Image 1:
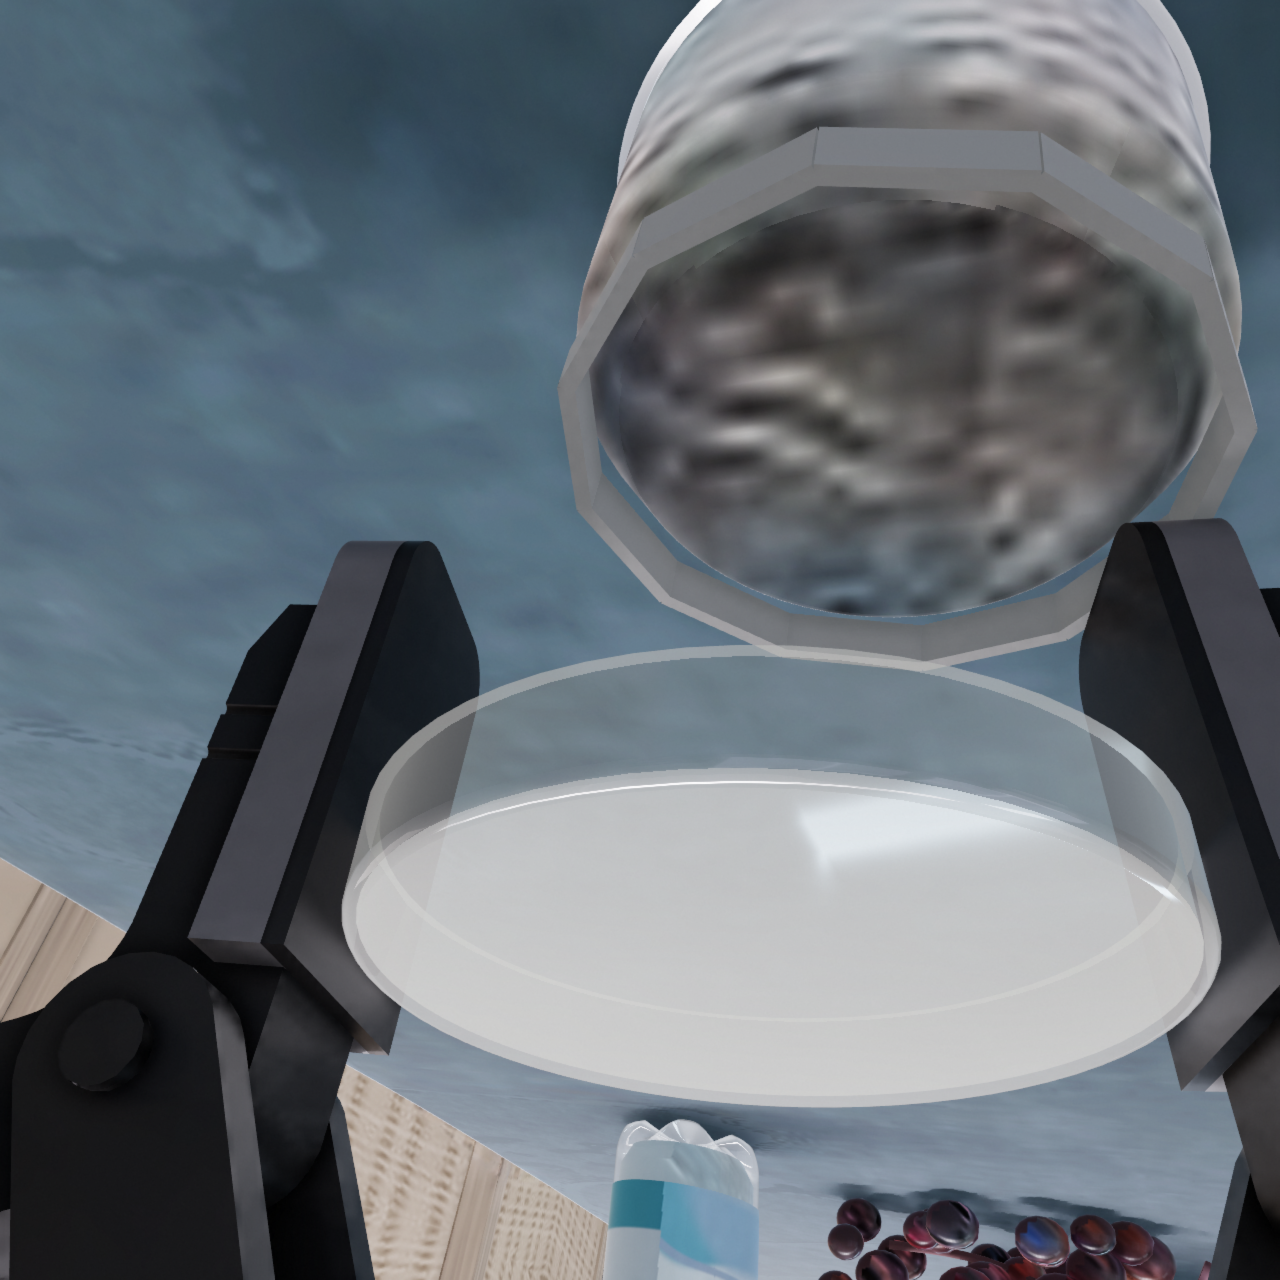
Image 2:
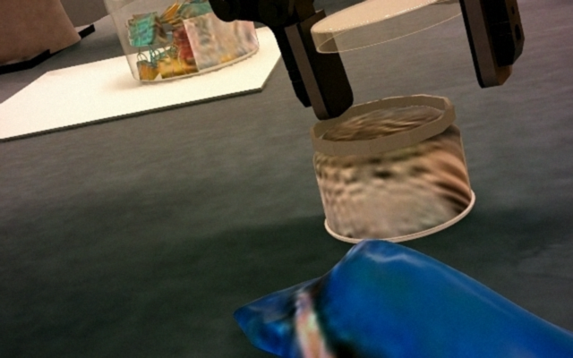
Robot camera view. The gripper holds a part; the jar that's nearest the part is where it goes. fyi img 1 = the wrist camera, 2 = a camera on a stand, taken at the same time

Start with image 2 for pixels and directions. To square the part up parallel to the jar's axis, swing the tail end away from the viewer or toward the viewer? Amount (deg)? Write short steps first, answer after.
If it were straight, the part would be seen about 80° from end-on
It's seen about 81° from end-on
Its tail end leans 81 - 80 = 1° away from the viewer, so its leading end points toward the viewer
So: Toward, 1°
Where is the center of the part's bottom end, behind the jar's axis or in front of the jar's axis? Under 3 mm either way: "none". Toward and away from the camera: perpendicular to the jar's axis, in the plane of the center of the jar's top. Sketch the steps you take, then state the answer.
Image 2: leading end at (395, 24), jar at (380, 117)
Image 1: leading end at (761, 886), jar at (880, 473)
Let g be the gap along the axis, d the offset away from image 2's camera, and s the offset to the right in image 2
s ≈ 11.7 mm
In image 2 it looks 31.1 mm out along the axis: 0.96 g + 0.27 d = 31.1
In image 1 it looks 30.5 mm out along the axis: 0.69 g + 0.67 d + 0.27 s = 30.5
Solving: g = 29.4 mm, d = 10.5 mm
So: Behind
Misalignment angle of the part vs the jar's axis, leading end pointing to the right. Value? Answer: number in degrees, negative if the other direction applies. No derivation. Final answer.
5
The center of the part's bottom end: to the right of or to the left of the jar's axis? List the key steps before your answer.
Leading end at (395, 24), jar at (380, 117)
Gap along the axis ≈ 29.4 mm
Pushed straight on, it lands at (410, 103)
Its miss has a component of 32.8 px to the right
Scale that way ≈ 2.81 px/mm
Offset = 32.8 / 2.81 = 11.7 mm
So: Right
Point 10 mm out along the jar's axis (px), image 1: (874, 568)
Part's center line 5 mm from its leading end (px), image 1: (760, 951)
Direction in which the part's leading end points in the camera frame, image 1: [0.08, -0.79, 0.61]
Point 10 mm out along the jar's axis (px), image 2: (374, 90)
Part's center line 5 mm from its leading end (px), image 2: (391, 11)
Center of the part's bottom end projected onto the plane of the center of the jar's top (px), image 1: (795, 587)
